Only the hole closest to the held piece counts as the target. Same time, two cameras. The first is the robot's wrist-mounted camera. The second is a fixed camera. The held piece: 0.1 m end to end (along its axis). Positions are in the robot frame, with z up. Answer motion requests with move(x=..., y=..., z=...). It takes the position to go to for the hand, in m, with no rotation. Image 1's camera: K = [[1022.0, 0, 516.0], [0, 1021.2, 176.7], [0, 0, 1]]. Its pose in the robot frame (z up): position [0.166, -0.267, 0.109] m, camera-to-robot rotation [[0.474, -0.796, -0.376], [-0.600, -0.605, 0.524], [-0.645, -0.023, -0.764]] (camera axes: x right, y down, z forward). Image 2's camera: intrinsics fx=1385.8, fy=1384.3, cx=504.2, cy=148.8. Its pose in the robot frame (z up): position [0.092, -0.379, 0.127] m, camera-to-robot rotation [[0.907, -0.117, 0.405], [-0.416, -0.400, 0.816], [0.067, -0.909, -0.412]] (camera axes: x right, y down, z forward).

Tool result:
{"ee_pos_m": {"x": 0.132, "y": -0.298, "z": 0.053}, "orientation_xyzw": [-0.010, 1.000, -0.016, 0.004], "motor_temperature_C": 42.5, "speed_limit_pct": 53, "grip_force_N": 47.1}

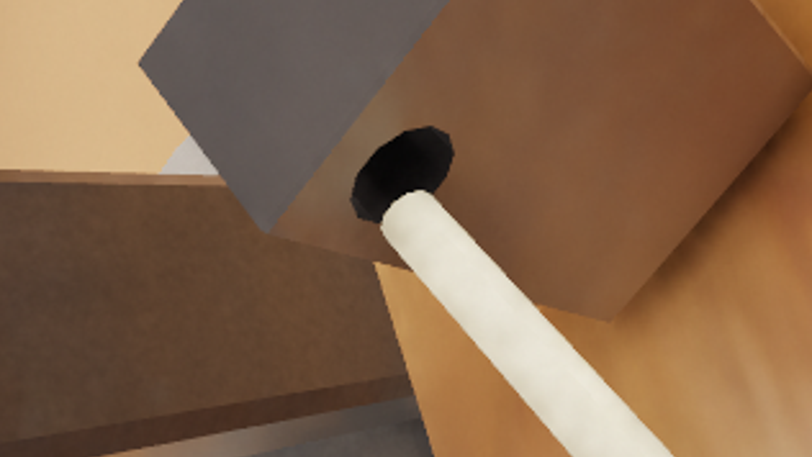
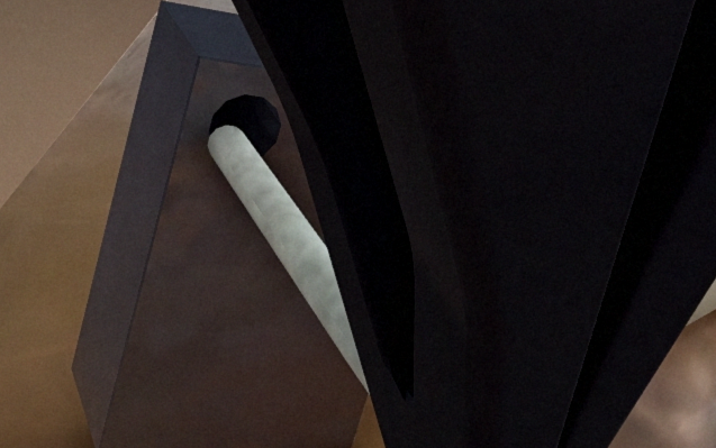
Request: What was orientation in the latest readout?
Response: [-0.010, 1.000, -0.016, 0.004]
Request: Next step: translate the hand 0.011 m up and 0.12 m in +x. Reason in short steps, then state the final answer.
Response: Now at {"x": 0.132, "y": -0.298, "z": 0.053}
Move by {"x": 0.120, "y": 0.000, "z": 0.011}
x: 0.132 + 0.120 = 0.252
y: -0.298 + 0.000 = -0.298
z: 0.053 + 0.011 = 0.064
So: move(x=0.252, y=-0.298, z=0.064)
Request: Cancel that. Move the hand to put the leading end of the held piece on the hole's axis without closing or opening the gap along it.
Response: move(x=0.135, y=-0.298, z=0.054)
